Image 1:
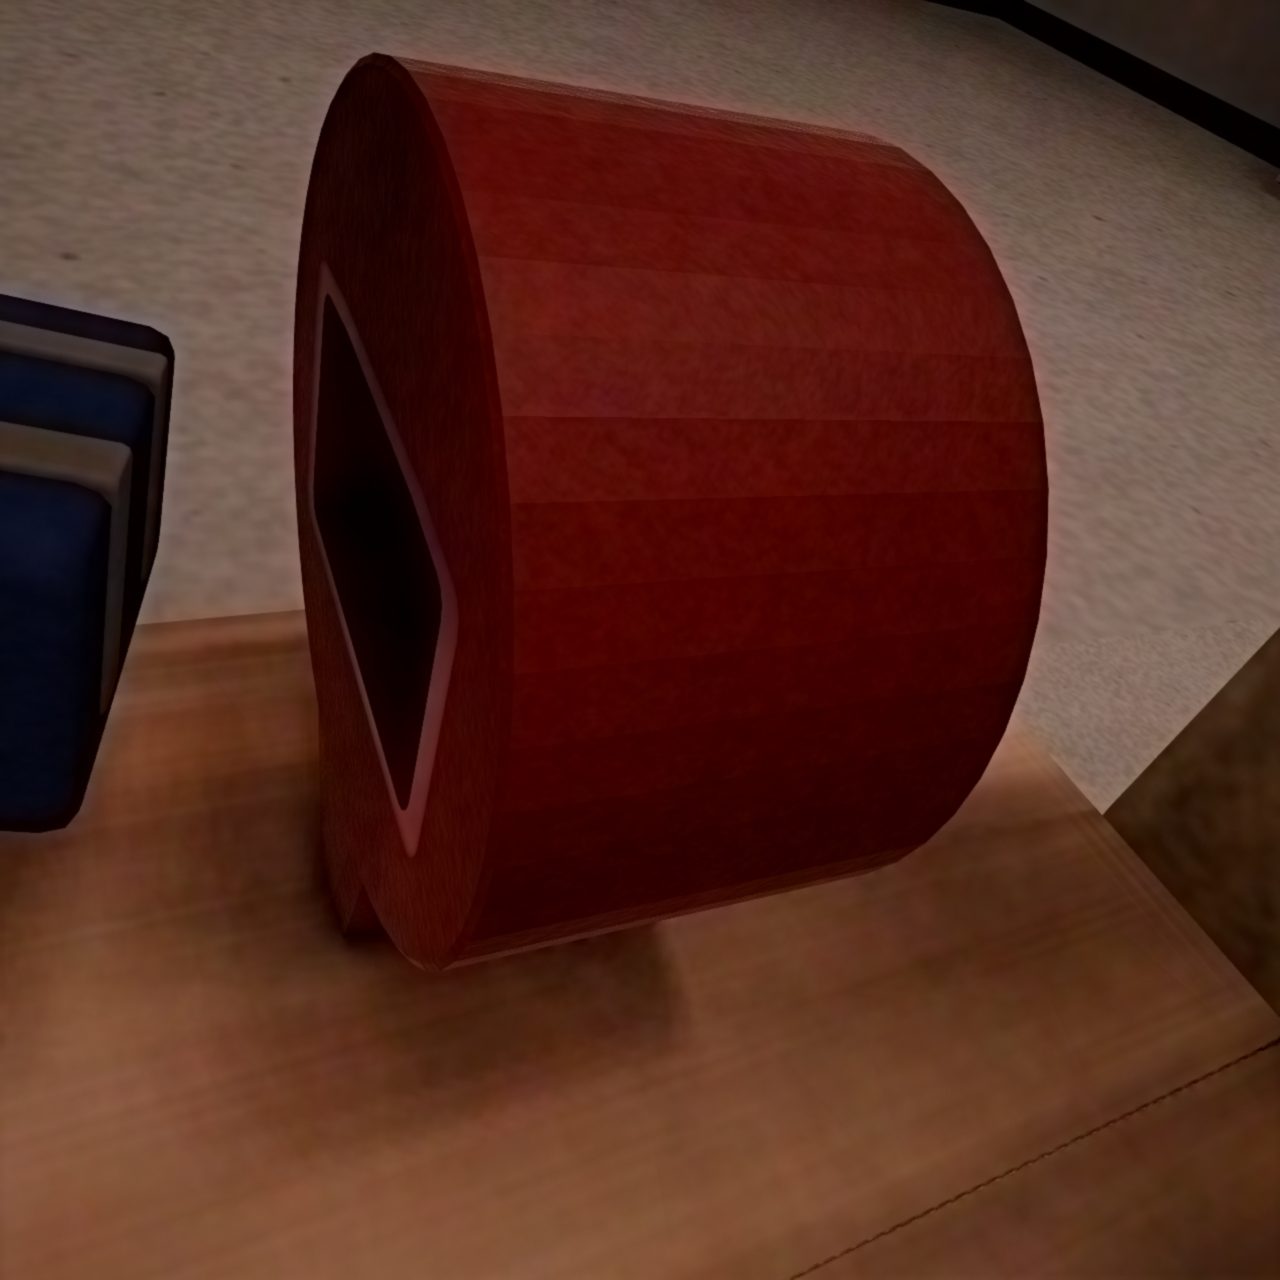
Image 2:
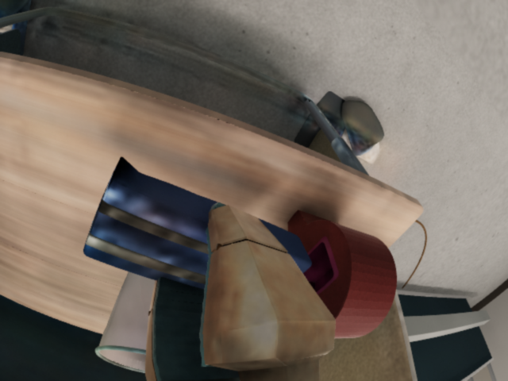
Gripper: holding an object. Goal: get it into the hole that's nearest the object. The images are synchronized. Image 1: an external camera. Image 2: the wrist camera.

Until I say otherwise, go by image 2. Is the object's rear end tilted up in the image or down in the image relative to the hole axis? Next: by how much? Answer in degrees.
Up, 4°

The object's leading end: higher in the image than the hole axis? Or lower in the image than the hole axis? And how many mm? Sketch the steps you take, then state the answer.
Leading end at (282, 272), hole at (306, 277)
Gap along the axis ≈ 23.8 mm
Pushed straight in, it lands at (306, 277)
Its miss has a component of 0.3 px up in the image
Scale that way ≈ 1.21 px/mm
Offset = 0.3 / 1.21 = 0.2 mm
Final answer: Higher, 0.2 mm

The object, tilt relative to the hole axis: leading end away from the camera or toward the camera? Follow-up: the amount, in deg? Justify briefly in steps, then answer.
If it were straight, the object would be seen about 59° from end-on
It's seen about 46° from end-on
Its rear end leans 59 - 46 = 13° toward the camera, so its leading end points away from the camera
Final answer: Away, 13°

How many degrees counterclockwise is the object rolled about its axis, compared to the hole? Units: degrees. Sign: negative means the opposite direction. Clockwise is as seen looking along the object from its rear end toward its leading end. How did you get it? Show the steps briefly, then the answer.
Across its leading end, its midline runs from (260, 292) to (306, 249)
Matched to the hole, that would run from (259, 287) to (308, 254)
So it's rolled about 9° counterclockwise
Final answer: 9

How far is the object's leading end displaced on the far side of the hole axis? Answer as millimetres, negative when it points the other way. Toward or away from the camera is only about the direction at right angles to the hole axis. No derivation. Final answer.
0.4

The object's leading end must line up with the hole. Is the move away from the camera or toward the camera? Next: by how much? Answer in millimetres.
Toward, 0.4 mm
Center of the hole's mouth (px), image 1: (363, 535)
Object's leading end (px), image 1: (137, 549)
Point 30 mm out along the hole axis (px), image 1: (71, 547)
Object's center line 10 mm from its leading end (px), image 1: (31, 533)
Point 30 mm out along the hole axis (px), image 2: (275, 271)
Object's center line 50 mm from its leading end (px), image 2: (229, 256)
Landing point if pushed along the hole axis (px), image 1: (363, 540)
